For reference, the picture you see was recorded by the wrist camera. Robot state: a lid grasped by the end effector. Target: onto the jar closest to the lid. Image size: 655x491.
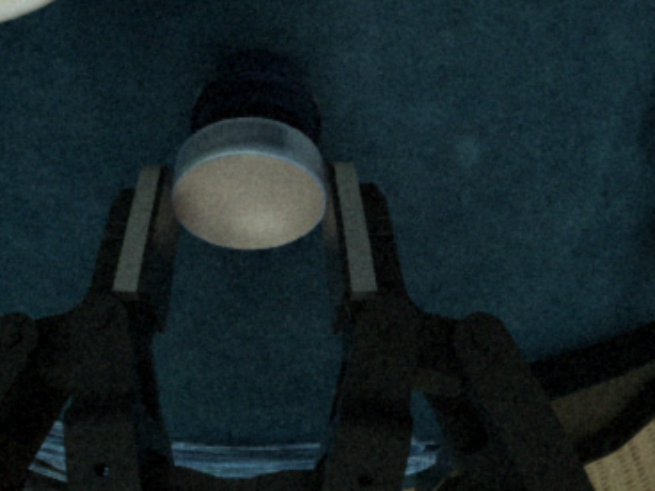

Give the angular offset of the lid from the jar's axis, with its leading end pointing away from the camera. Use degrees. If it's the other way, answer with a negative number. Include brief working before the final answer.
If it were straight, the lid would be seen about 35° from end-on
It's seen about 48° from end-on
Its tail end leans 48 - 35 = 13° farther from the camera, so its leading end points closer to the camera
=> -13

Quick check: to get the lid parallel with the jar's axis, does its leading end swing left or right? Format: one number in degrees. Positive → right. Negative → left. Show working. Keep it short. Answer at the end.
Leading end at (249, 172)
10 mm back along its center line: (248, 201)
If it were straight, that would be at (248, 195)
The difference has a component of 0.6 px right
At about 3.92 px/mm, that's 0.6 / 3.92 = 0.2 mm
Its tail end leans asin(0.2 / 10) = 1° that way, so its leading end points left
=> 1
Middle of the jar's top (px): (255, 150)
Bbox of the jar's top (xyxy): [194, 94, 316, 198]
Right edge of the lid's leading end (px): (322, 173)
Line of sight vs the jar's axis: 32°
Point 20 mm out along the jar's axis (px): (254, 192)
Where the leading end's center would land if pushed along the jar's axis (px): (250, 150)
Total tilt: 12°
